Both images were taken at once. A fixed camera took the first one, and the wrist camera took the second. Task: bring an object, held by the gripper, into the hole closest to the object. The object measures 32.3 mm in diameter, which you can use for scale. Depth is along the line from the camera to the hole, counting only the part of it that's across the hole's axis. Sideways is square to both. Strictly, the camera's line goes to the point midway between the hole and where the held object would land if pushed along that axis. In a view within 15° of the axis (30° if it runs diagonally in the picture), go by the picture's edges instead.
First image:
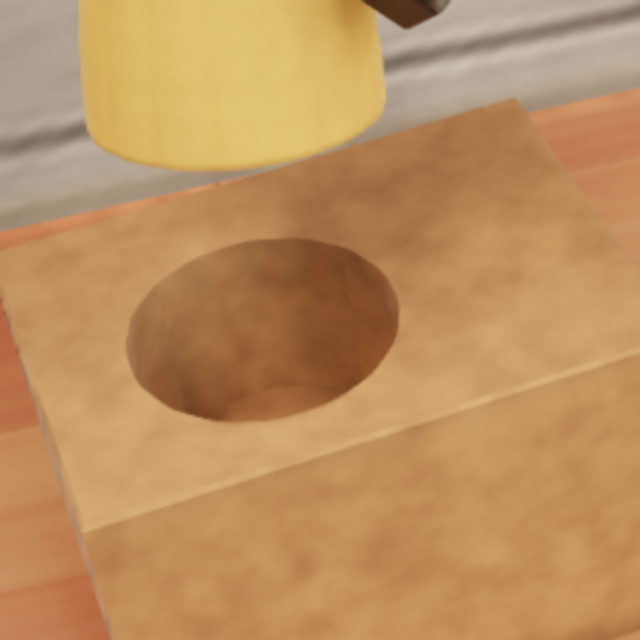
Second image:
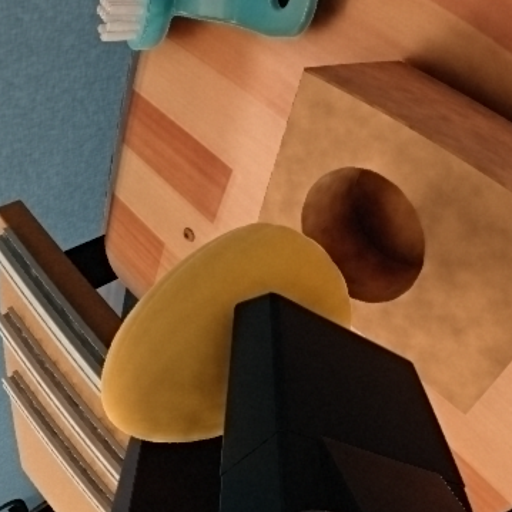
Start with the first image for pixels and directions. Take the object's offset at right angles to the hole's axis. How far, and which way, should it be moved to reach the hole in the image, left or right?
1.9 mm left
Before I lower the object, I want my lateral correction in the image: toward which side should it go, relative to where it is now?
The left.
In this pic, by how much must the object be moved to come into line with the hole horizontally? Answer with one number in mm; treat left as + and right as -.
+1.9 mm
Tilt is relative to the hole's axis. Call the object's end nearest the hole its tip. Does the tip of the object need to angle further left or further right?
Further right
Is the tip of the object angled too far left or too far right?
Too far left
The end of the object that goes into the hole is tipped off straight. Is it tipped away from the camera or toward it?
toward
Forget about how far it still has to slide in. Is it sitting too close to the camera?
Yes
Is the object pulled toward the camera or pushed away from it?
pulled
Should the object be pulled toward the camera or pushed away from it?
pushed
